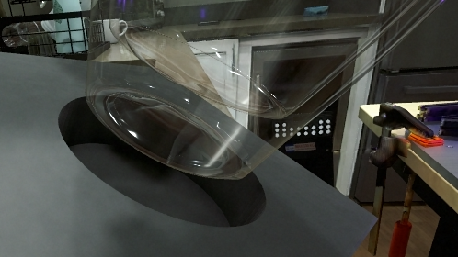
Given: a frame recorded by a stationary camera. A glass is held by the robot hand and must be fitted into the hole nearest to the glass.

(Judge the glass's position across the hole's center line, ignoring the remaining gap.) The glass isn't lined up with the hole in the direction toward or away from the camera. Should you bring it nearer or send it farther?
Nearer
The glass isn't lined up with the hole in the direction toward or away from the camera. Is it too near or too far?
Too far
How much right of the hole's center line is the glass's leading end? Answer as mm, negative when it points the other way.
-1.9
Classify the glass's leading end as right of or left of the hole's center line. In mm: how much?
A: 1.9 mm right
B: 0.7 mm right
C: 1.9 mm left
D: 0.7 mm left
C
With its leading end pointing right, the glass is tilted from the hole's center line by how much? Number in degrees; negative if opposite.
-1
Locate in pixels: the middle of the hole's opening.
(167, 150)
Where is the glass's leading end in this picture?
(169, 129)
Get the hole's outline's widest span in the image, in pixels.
227 px
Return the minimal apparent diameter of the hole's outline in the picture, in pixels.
95 px
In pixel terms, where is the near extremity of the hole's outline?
(142, 204)
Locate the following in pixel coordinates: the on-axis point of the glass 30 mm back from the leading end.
(228, 11)
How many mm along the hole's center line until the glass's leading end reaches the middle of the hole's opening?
2.5 mm
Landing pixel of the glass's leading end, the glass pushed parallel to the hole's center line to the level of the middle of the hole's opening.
(165, 138)
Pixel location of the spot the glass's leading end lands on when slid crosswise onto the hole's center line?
(171, 142)
